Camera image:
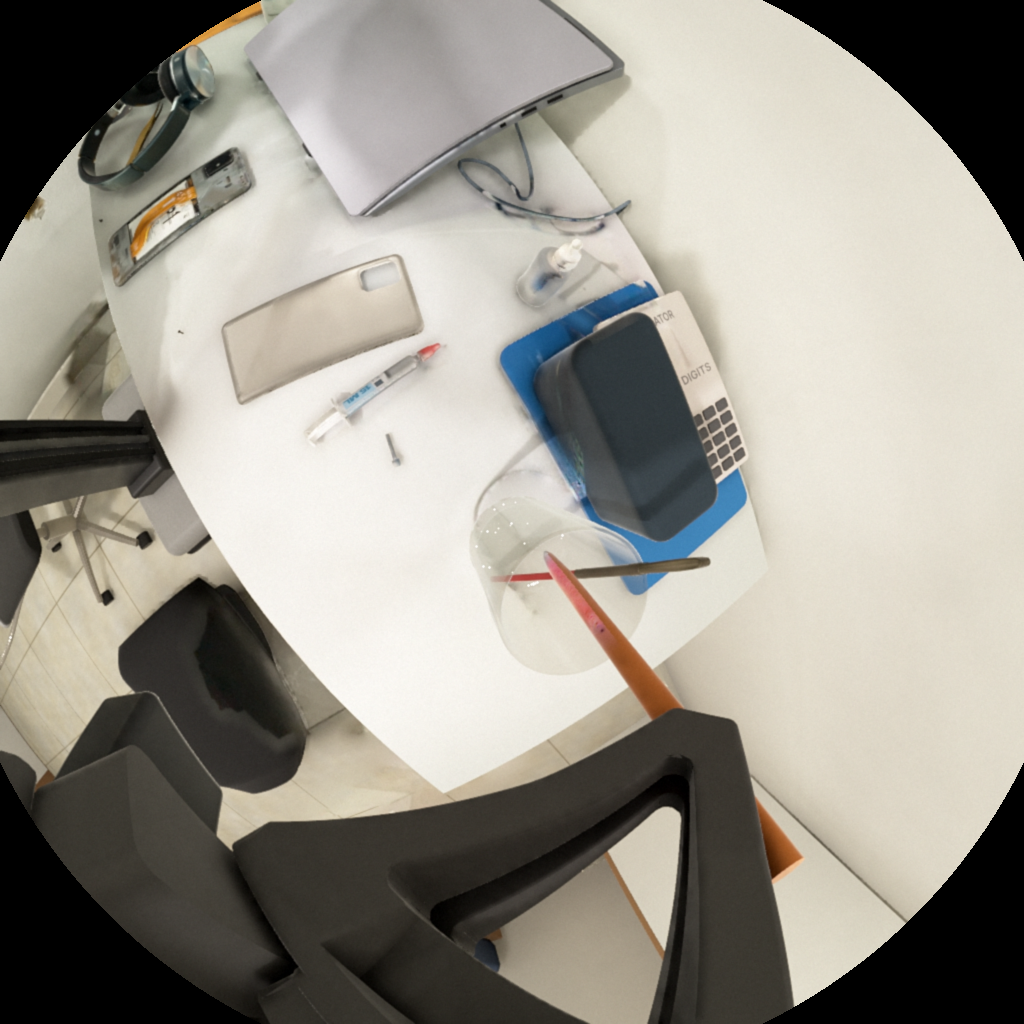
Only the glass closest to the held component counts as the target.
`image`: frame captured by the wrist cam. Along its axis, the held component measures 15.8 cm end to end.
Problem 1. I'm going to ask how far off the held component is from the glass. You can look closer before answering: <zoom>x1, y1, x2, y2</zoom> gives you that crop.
<zoom>300, 280, 740, 720</zoom>
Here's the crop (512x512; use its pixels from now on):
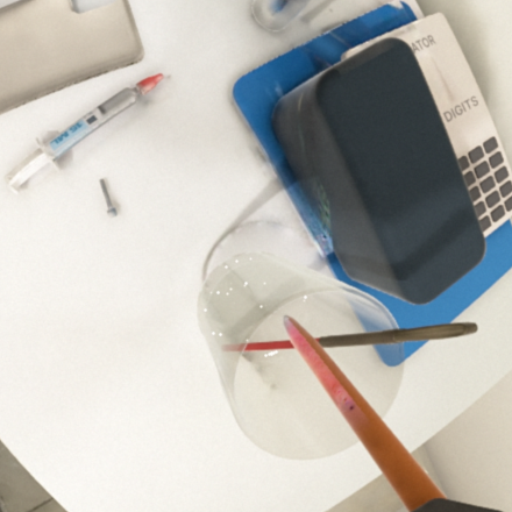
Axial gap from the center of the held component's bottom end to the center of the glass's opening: 0.03 cm
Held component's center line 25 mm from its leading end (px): (302,340)
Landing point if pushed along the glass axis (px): (285,317)
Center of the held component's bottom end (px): (285,317)
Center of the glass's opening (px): (323,380)
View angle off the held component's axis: 24.0°
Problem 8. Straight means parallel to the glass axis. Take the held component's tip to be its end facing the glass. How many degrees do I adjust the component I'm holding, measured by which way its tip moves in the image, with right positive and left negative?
-3.7°
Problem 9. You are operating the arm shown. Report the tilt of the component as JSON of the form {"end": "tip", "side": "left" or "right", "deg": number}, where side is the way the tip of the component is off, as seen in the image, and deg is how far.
{"end": "tip", "side": "right", "deg": 3.7}
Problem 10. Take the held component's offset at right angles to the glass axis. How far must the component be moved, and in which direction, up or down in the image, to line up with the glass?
29.9 mm down
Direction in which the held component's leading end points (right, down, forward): [-0.17, -0.23, 0.96]
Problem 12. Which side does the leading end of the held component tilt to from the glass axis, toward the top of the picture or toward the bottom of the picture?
Up
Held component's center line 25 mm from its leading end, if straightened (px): (307,336)
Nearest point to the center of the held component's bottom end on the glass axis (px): (323,380)
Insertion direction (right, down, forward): [-0.23, -0.17, 0.96]
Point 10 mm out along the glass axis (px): (332,389)
